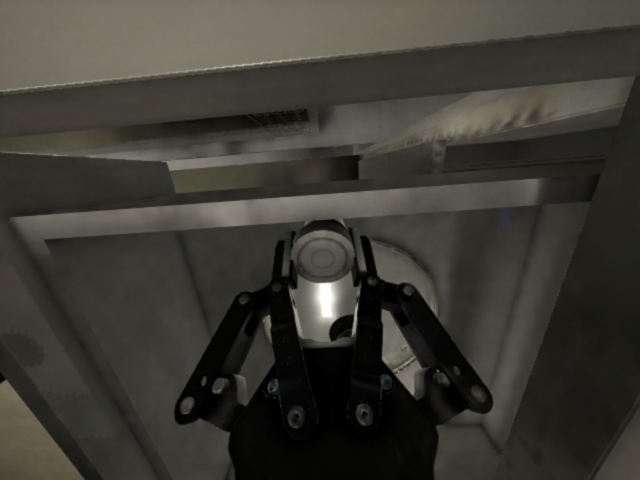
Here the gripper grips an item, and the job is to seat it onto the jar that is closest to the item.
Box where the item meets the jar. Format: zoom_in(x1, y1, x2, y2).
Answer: zoom_in(270, 180, 400, 310)
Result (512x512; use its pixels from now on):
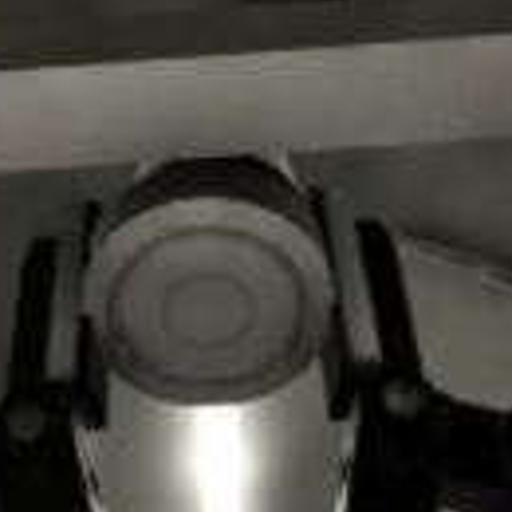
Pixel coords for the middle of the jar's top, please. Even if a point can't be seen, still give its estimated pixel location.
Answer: (217, 245)
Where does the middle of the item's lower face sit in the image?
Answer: (206, 268)
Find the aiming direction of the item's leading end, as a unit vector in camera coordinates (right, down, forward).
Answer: [0.00, -0.51, 0.86]
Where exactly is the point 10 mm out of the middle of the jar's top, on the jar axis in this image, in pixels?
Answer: (218, 262)
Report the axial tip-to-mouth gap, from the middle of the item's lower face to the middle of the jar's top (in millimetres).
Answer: 28 mm
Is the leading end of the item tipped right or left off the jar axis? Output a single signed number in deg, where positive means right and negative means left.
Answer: 0
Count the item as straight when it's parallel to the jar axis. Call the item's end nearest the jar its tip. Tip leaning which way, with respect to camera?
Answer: Toward the camera.
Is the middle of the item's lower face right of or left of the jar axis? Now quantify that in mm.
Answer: left, 2 mm
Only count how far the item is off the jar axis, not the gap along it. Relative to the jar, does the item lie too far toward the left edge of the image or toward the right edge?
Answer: It lies too far toward the left edge.
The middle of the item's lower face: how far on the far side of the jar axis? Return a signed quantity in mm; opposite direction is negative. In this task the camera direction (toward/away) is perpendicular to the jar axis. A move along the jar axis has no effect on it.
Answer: -6
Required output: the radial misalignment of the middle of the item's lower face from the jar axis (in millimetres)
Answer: 6 mm
